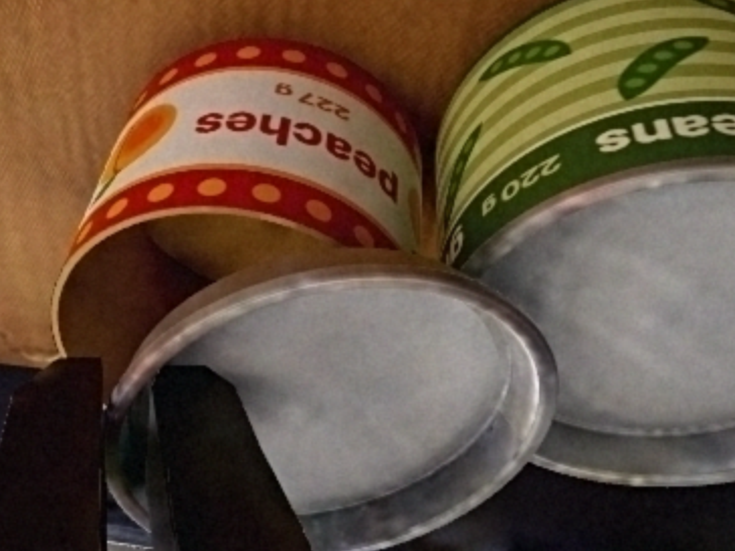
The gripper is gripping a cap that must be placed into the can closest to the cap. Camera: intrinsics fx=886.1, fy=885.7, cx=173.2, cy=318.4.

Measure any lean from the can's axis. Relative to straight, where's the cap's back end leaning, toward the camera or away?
It's leaning toward the camera.

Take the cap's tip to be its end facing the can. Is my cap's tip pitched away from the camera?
Yes.

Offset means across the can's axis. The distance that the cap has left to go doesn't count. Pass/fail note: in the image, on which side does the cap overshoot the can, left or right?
Right

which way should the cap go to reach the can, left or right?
left

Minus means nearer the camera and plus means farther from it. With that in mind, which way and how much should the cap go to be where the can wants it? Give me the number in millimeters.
+10.8 mm

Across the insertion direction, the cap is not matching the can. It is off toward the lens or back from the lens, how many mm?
Toward the lens, 10.8 mm.

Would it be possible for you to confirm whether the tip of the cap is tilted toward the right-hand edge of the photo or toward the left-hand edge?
It is tilted toward the left-hand edge.

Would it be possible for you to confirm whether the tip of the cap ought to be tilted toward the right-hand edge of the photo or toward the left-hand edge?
It ought to be tilted toward the right-hand edge.

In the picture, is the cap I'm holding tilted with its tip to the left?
Yes
